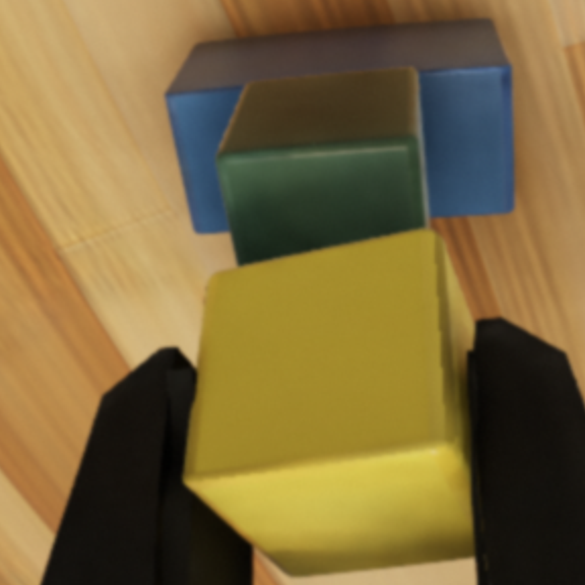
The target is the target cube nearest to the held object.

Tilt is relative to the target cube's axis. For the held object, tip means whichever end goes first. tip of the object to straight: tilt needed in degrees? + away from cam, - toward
+18°
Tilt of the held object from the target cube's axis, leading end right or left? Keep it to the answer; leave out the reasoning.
left
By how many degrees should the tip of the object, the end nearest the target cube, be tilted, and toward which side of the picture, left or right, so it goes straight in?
4° to the right
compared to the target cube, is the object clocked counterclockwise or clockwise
counterclockwise
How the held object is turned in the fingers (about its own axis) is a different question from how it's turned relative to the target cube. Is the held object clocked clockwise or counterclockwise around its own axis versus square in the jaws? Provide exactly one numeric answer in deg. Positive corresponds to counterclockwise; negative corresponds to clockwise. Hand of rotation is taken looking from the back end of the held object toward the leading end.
6
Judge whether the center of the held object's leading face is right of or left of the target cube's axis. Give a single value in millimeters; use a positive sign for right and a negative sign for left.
5
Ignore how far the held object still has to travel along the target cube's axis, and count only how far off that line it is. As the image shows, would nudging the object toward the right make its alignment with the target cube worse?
Yes
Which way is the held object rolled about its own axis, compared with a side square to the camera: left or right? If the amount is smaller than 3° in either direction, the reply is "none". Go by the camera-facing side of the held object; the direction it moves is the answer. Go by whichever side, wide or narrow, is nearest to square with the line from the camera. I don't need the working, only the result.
left
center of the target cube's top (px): (327, 240)
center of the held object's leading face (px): (355, 318)
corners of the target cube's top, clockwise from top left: (211, 156), (418, 137), (432, 317), (248, 329)
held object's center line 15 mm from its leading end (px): (355, 419)
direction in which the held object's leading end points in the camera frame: [-0.01, -0.81, 0.59]
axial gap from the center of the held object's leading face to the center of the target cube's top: 19 mm
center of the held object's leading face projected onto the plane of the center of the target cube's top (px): (361, 243)
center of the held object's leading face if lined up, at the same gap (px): (317, 314)
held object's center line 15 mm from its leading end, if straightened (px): (350, 393)
